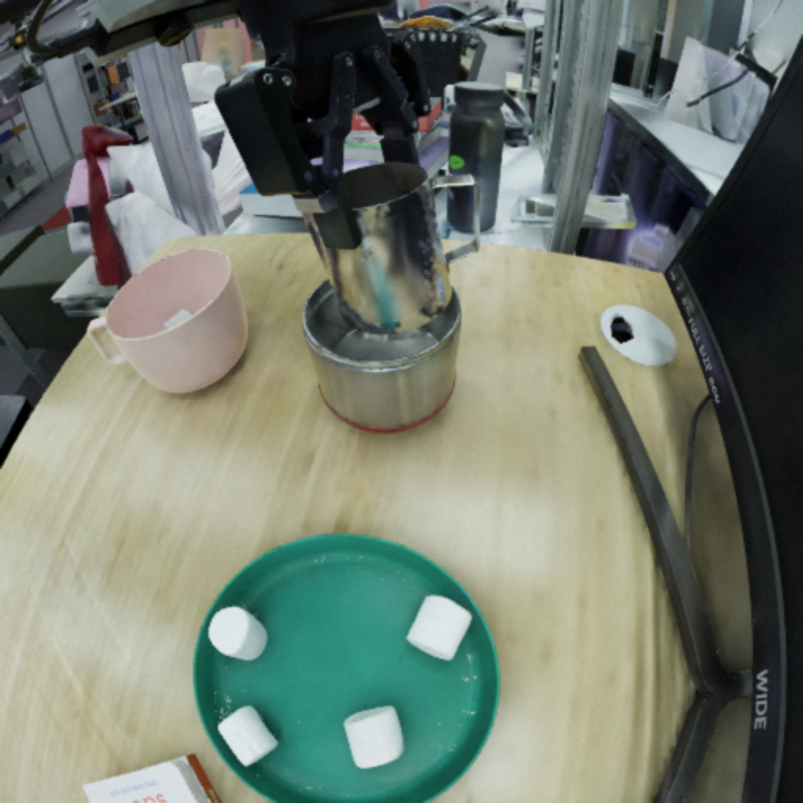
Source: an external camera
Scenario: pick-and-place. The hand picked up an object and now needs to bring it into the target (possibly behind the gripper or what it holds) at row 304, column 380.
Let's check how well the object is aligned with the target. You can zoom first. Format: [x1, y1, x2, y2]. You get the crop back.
[260, 140, 570, 450]
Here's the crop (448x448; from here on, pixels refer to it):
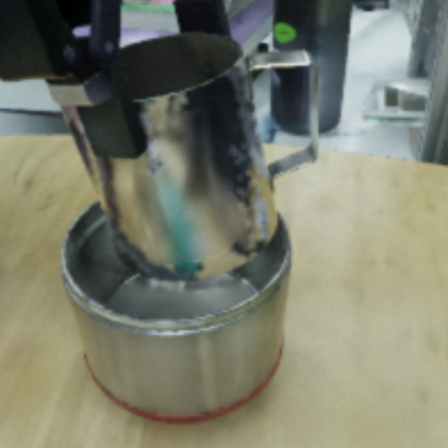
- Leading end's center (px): (194, 225)
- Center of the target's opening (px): (174, 238)
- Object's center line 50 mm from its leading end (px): (173, 137)
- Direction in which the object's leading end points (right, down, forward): [0.17, 0.61, 0.78]
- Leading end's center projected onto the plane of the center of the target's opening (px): (195, 238)
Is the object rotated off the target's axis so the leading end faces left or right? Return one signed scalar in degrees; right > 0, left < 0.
7.8
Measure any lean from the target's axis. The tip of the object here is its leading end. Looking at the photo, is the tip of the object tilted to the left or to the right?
To the right.
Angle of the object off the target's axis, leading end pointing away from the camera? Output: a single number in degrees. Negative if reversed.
-1.3
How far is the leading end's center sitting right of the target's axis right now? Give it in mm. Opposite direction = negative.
9.9
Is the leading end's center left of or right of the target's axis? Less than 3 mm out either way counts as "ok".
Right
